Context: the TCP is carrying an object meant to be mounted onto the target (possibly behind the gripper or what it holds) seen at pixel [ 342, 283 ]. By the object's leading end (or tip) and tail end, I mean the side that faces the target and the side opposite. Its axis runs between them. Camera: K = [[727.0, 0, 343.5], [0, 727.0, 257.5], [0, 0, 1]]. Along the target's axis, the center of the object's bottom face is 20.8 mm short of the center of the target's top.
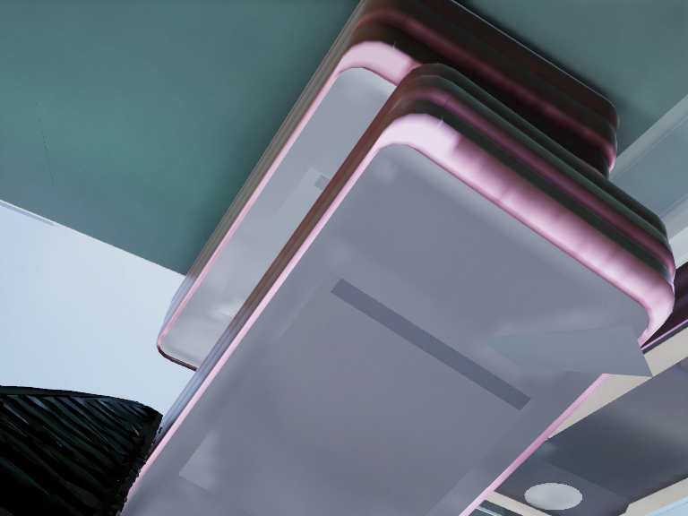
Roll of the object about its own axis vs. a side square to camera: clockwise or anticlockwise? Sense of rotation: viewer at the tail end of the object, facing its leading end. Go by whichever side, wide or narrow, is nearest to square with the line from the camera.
clockwise

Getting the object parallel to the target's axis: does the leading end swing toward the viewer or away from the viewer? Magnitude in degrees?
toward, 21°

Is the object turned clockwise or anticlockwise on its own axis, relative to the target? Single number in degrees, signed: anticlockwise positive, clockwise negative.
-1

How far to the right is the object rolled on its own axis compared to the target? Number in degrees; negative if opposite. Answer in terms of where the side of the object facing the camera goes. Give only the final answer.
1

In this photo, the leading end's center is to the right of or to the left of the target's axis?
right

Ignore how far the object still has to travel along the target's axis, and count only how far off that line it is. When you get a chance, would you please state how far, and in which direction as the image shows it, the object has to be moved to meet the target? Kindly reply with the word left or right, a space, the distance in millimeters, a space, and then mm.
left 7 mm

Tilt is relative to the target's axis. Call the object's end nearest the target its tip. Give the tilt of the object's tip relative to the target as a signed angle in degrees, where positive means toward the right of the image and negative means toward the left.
-2°

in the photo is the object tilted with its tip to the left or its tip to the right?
left
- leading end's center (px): [365, 371]
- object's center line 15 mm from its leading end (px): [362, 421]
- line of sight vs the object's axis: 33°
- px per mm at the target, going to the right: 4.8
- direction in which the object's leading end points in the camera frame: [0.06, -0.41, 0.91]
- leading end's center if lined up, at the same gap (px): [327, 365]
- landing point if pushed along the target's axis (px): [376, 289]
